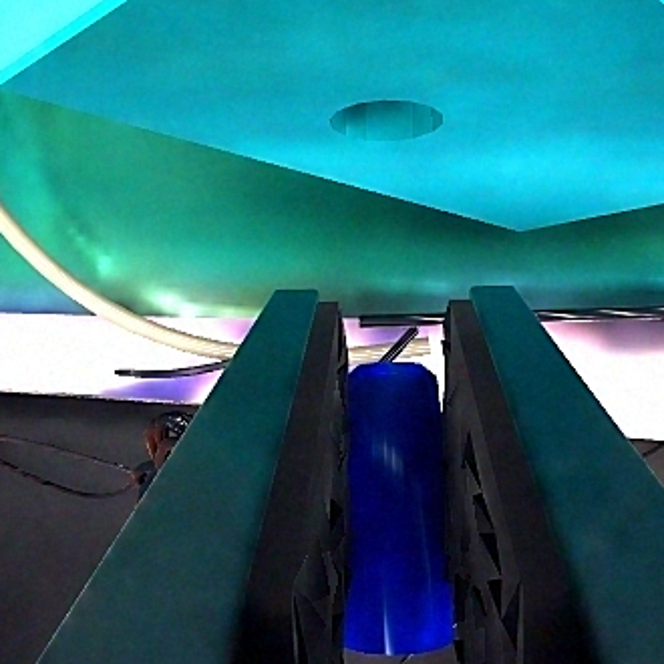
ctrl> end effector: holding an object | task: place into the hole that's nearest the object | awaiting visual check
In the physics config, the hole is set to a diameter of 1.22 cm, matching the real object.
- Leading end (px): (390,363)
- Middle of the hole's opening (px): (386,122)
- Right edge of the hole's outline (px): (444,120)
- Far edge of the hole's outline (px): (387,141)
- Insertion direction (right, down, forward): [-0.02, -1.00, 0.04]
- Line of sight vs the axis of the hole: 70 deg
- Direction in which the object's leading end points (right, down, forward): [-0.02, -1.00, 0.02]
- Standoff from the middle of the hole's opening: 26 mm
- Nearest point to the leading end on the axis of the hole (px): (391,368)
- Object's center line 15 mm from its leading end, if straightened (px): (393,520)

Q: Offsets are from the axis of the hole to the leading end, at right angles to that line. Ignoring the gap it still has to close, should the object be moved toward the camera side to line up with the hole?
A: No

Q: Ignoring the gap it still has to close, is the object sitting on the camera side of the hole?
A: Yes

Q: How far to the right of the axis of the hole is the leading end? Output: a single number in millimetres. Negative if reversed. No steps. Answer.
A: 0
